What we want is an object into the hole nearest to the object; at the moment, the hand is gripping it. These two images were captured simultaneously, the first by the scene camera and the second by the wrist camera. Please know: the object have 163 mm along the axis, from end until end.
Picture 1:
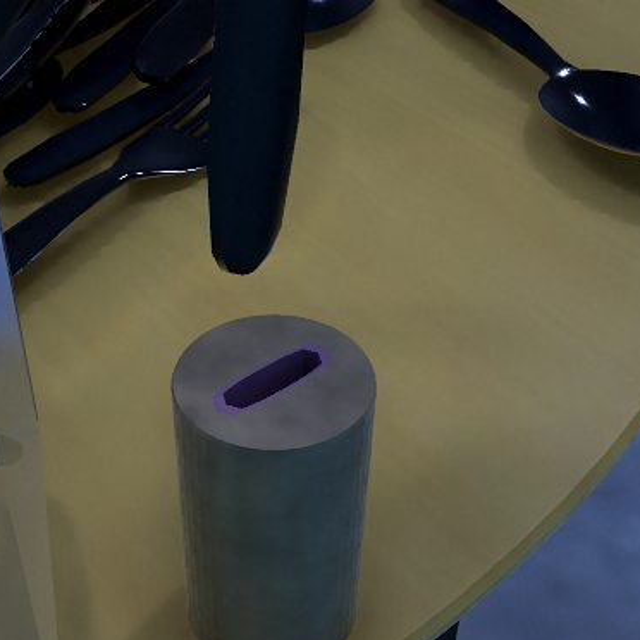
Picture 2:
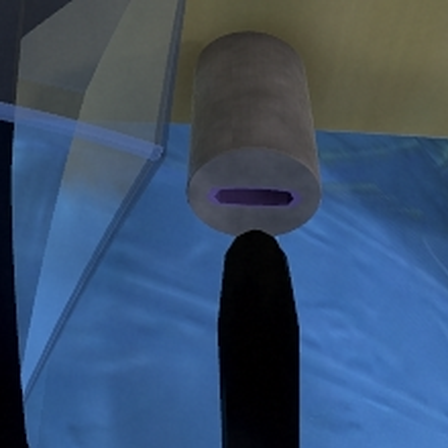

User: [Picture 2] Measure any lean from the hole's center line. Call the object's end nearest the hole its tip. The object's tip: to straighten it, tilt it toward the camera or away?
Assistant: Away, by 4°.
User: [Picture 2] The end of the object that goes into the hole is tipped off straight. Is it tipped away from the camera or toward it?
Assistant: toward
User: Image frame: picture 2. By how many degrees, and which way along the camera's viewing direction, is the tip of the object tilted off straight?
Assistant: 4° toward the camera
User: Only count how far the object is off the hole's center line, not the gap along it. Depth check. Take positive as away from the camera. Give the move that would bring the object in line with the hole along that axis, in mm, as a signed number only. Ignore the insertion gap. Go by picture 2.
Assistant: +5.5
